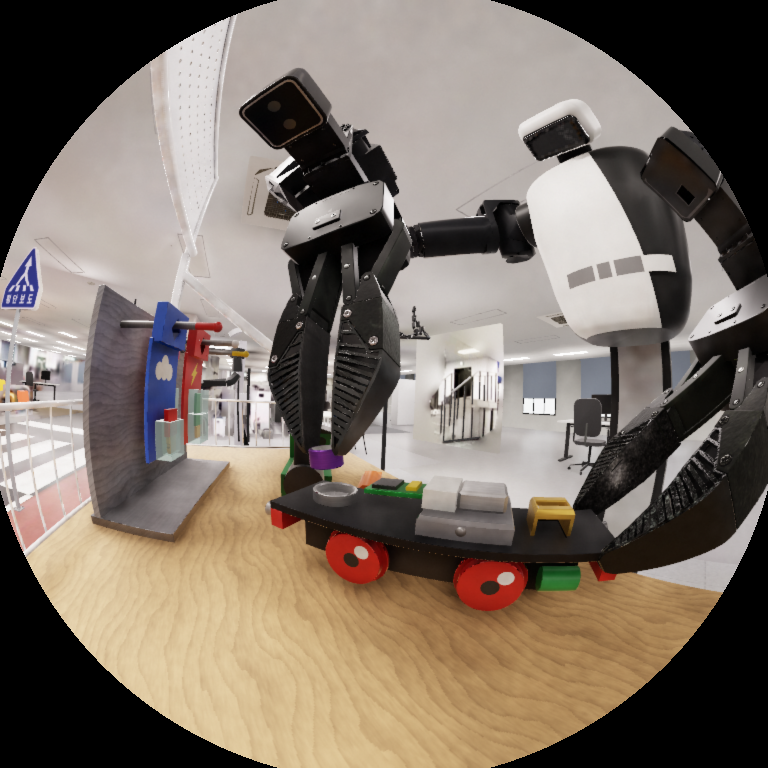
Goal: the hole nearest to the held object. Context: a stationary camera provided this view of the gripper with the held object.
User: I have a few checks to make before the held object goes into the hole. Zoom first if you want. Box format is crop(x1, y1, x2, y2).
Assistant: crop(290, 430, 390, 530)
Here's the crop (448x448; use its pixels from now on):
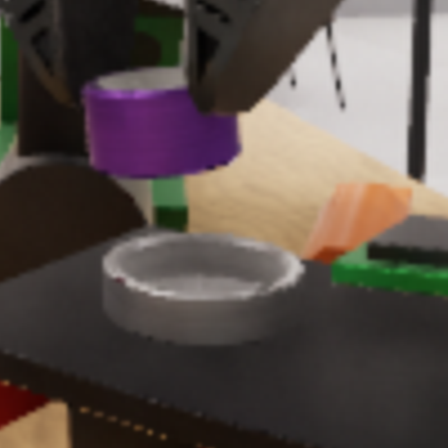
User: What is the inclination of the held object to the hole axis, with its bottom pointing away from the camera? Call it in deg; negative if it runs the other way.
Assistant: -1
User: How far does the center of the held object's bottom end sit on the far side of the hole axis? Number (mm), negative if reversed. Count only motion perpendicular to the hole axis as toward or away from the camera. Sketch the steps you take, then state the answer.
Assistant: Bottom at [166, 161], hole at [203, 262]
Gap along the axis ≈ 10.8 mm
Pushed straight in, it lands at [165, 247]
Its miss has a component of 14.7 px farther from the camera
Scale that way ≈ 2.7 px/mm
Offset = 14.7 / 2.7 = 5.4 mm
=> 5.4
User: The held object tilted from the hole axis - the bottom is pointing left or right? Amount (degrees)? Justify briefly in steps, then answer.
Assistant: Bottom at [166, 161]
10 mm back along its center line: [158, 78]
If it were straight, that would be at [168, 78]
The difference has a component of 9.9 px left
At about 8.53 px/mm, that's 9.9 / 8.53 = 1.2 mm
Its upper end leans asin(1.2 / 10) = 7° that way, so its bottom points right
=> 7° right
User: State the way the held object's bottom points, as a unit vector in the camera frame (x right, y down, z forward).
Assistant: [0.08, 1.00, -0.05]
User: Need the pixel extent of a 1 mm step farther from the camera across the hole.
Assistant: 2.8
